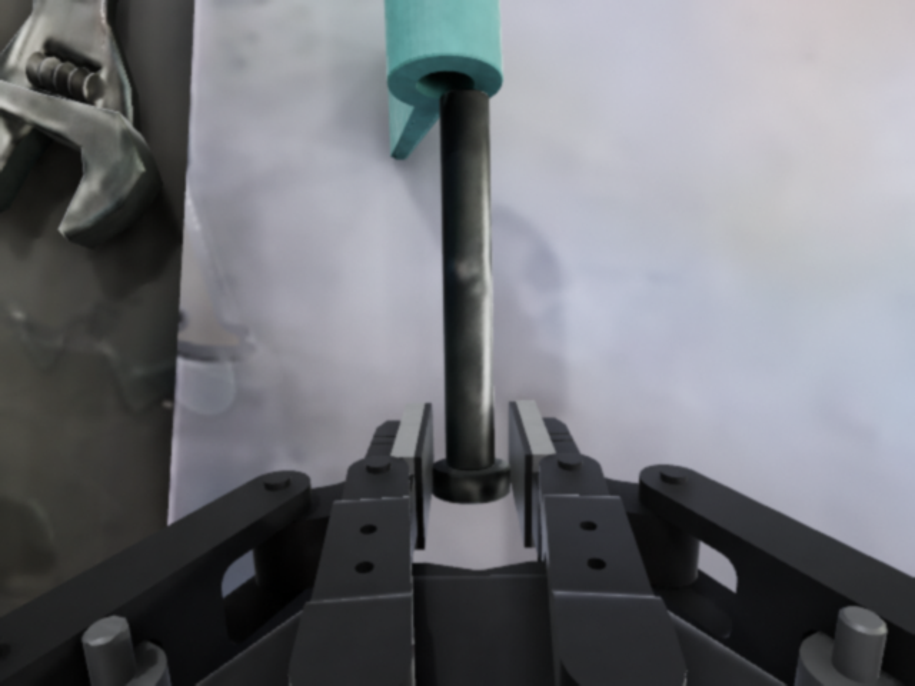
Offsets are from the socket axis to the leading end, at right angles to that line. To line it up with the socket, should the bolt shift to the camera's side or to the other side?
the camera's side
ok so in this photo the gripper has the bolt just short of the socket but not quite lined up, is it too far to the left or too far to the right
too far to the right
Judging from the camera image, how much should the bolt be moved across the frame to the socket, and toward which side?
4.8 mm toward the left
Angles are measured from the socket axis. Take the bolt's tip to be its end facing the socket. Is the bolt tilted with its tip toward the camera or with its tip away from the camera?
It's tilted 4° with its tip toward the camera.
